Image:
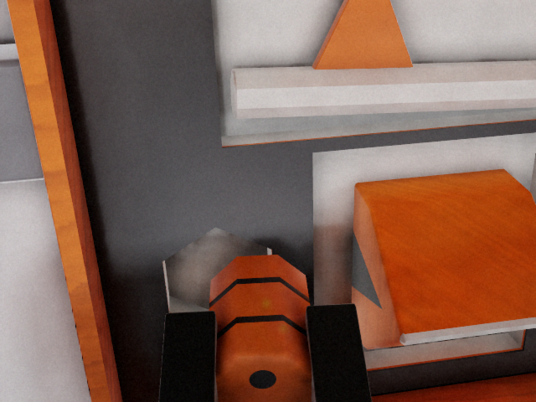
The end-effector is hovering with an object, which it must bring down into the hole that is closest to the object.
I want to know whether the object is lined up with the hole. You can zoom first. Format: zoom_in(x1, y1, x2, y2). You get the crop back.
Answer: zoom_in(140, 82, 460, 402)
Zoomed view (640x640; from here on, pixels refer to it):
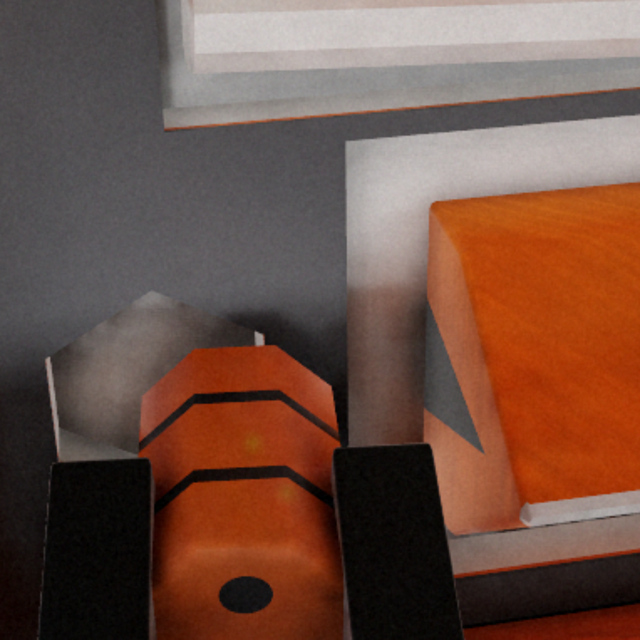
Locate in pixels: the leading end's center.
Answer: (238, 416)
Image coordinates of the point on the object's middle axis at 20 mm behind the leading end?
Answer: (246, 614)
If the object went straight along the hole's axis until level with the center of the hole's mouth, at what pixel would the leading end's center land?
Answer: (231, 390)
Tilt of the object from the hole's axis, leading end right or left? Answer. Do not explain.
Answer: right
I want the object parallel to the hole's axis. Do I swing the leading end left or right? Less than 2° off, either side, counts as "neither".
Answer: left
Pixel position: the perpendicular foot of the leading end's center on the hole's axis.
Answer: (165, 428)
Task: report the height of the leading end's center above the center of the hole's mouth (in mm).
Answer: 4.1 mm
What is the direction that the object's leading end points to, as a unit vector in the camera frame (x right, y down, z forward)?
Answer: [-0.04, -0.53, 0.85]
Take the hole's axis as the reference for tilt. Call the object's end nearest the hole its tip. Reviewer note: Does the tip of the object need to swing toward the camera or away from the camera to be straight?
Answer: The tip needs to swing 7° away from the camera.
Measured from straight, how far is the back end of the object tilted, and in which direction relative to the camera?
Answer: 7°, away from the camera
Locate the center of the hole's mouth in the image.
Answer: (161, 401)
